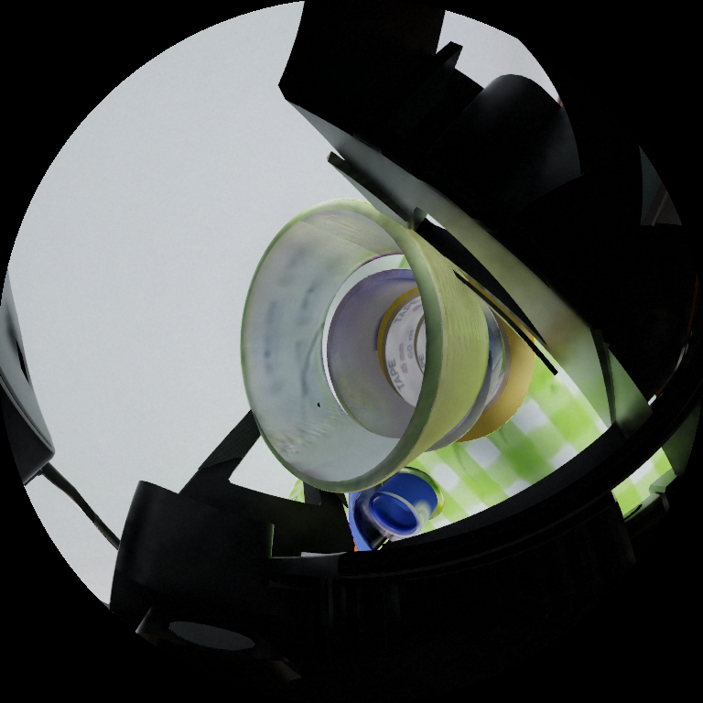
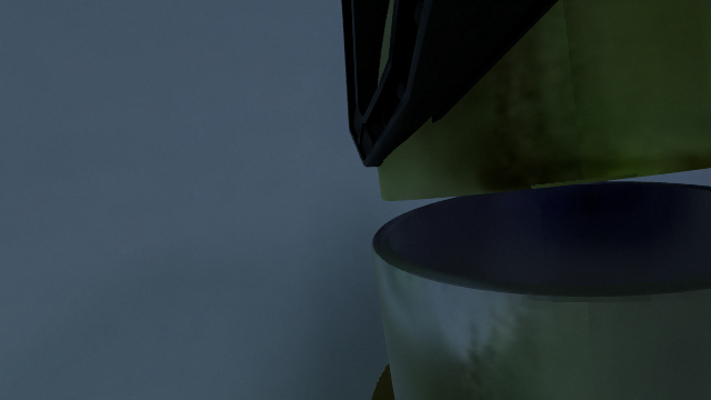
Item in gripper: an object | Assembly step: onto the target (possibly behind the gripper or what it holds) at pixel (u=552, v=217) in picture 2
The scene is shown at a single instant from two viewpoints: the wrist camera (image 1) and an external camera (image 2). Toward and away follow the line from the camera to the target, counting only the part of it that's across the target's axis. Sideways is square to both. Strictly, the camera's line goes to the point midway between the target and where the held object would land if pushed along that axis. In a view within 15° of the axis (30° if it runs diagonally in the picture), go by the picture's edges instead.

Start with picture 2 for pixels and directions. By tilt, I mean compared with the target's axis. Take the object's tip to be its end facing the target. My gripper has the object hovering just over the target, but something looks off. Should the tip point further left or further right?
Further left.
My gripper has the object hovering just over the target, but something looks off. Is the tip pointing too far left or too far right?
Too far right.
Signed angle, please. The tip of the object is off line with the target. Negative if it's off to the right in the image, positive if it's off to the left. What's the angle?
-2.1°
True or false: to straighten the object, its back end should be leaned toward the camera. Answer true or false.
true
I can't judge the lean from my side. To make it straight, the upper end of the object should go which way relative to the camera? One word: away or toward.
toward
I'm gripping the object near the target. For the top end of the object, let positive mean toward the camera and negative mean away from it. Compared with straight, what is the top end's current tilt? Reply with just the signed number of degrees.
-8.4
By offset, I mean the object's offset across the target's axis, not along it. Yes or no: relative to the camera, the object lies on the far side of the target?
Yes
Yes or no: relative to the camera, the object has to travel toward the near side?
Yes
